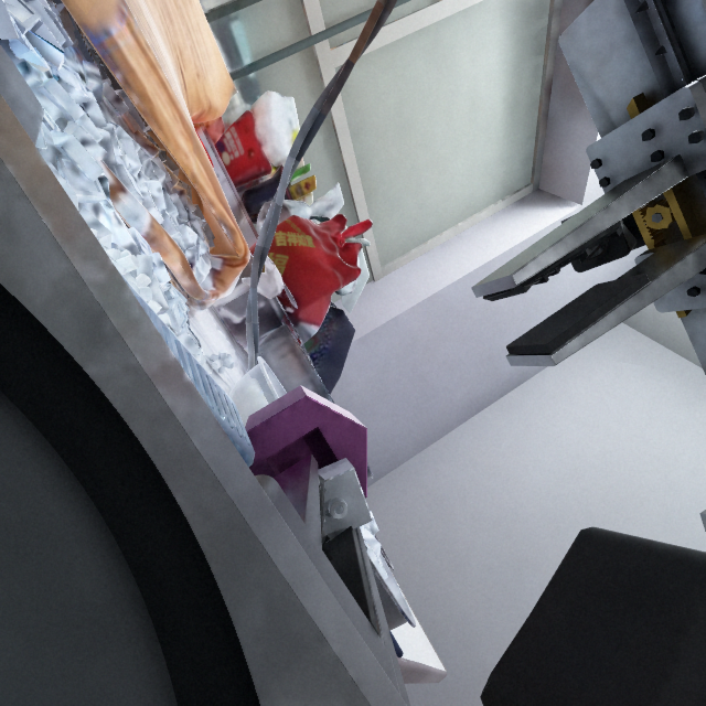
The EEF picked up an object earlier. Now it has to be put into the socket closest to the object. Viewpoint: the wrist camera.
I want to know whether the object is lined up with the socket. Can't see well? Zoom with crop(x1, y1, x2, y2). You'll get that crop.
crop(210, 360, 410, 560)
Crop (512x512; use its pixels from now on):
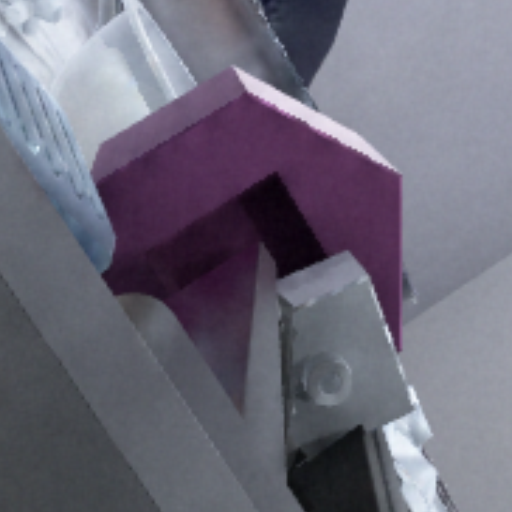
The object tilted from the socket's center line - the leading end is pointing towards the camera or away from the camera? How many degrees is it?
2° away
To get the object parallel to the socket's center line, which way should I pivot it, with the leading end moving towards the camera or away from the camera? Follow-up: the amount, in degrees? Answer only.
2° towards
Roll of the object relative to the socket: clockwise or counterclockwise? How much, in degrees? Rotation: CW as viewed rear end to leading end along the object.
10° clockwise
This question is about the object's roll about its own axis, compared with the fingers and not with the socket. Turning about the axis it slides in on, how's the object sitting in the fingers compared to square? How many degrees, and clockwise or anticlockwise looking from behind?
12 degrees clockwise
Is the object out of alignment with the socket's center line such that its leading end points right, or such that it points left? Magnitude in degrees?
2° left
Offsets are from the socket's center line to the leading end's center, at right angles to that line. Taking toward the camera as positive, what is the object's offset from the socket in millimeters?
-10 mm
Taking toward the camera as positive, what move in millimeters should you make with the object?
10 mm
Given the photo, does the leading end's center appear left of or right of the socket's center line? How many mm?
5 mm right
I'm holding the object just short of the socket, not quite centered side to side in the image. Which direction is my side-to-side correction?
Leftward.
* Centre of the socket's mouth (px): (248, 274)
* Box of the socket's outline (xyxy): [143, 170, 350, 378]
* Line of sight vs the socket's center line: 18°
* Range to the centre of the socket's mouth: 13.7 cm
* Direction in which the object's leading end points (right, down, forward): [-0.22, 0.02, 0.98]
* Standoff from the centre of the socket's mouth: 3 mm
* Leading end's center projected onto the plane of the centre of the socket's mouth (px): (304, 330)
